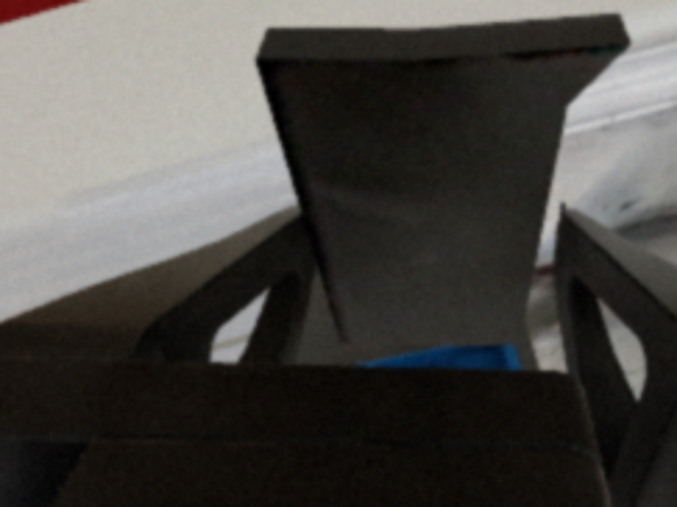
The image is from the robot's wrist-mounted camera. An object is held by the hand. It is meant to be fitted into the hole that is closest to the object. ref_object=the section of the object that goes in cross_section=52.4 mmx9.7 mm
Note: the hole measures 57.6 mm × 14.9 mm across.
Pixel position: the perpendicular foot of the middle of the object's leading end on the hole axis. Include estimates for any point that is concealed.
[421, 298]

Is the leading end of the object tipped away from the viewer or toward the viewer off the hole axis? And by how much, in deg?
4° toward

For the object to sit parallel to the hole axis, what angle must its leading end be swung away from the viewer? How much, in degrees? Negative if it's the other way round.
+4

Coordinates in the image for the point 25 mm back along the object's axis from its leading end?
[424, 284]

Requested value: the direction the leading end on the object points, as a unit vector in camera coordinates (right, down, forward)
[0.03, 0.67, 0.74]

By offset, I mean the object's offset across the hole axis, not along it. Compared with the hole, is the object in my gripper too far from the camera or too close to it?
It's too close to the camera.

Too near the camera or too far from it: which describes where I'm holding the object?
Too near the camera.

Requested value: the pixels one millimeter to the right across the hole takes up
2.6

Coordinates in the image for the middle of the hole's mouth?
[433, 369]

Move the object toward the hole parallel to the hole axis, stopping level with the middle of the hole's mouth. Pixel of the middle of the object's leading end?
[442, 397]

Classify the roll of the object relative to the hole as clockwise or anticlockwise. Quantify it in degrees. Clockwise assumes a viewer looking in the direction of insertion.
11° clockwise

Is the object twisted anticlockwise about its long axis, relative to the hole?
No

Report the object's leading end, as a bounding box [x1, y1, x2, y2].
[342, 315, 519, 349]

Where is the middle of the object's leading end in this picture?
[431, 331]

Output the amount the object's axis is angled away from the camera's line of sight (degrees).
30
